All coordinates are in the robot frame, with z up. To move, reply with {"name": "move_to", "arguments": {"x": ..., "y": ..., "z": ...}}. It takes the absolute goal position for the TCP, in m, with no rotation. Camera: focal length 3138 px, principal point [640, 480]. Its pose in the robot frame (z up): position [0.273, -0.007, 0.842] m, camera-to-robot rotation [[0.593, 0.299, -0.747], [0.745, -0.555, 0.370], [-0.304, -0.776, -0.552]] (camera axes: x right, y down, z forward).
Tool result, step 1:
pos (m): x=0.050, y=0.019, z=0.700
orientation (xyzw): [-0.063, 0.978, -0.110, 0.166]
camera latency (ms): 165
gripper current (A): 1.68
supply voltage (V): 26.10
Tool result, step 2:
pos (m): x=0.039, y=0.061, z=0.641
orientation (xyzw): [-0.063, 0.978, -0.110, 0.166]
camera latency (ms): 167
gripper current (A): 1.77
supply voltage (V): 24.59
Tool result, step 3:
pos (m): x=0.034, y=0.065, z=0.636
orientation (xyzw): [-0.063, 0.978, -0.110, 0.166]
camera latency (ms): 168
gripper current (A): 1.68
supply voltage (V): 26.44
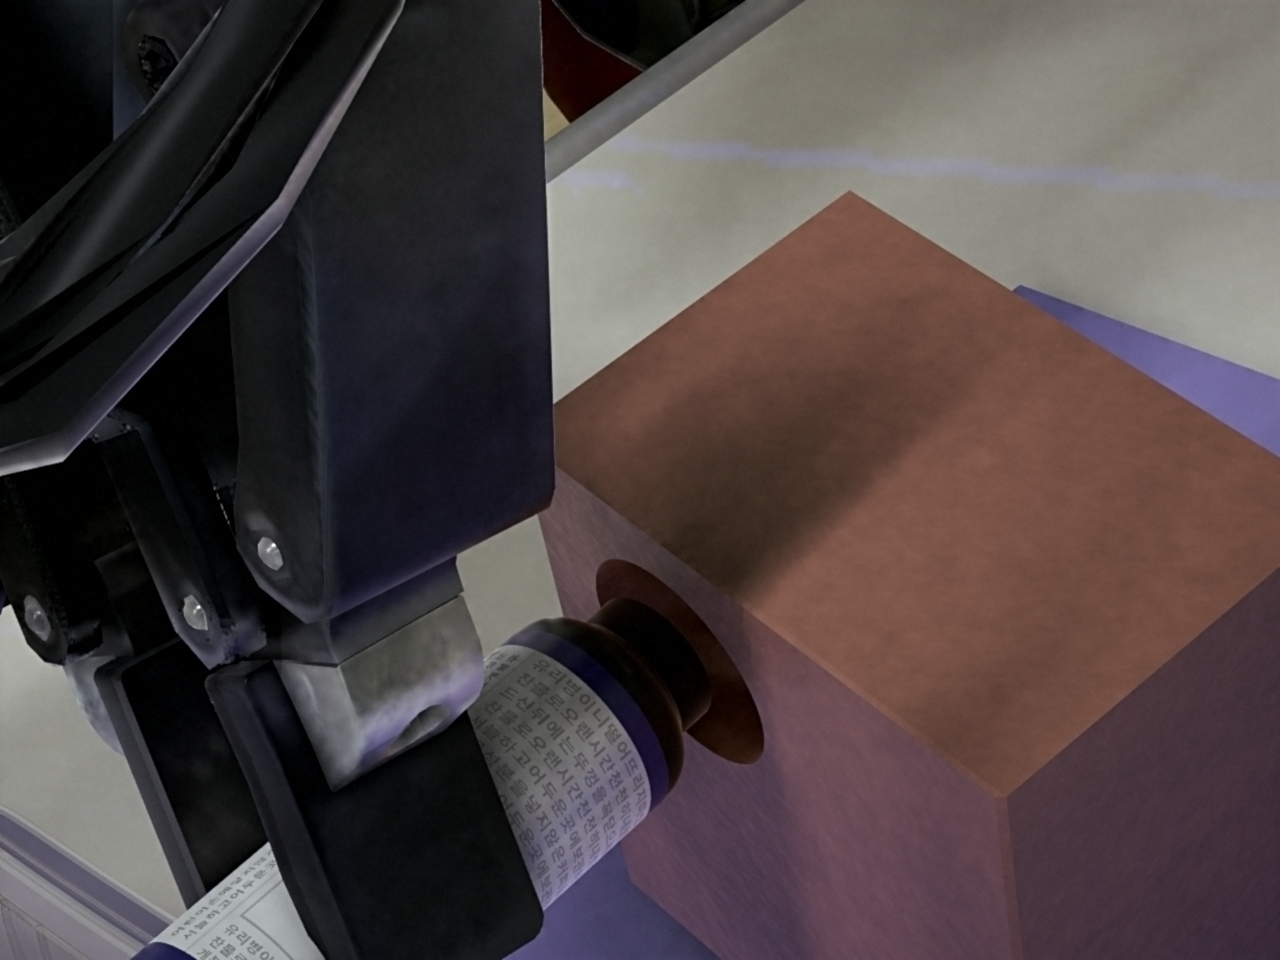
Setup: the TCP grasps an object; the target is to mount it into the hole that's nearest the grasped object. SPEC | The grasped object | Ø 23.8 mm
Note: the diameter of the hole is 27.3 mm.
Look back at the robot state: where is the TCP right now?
x=0.034, y=0.065, z=0.636

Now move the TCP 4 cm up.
{"name": "move_to", "arguments": {"x": 0.034, "y": 0.065, "z": 0.676}}

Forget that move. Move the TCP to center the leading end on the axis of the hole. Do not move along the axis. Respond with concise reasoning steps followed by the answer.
Now at x=0.034, y=0.065, z=0.636
Move by x=0.000, y=0.000, z=-0.003
x: 0.034 + 0.000 = 0.034
y: 0.065 + 0.000 = 0.065
z: 0.636 - 0.003 = 0.633
Answer: {"name": "move_to", "arguments": {"x": 0.034, "y": 0.065, "z": 0.633}}
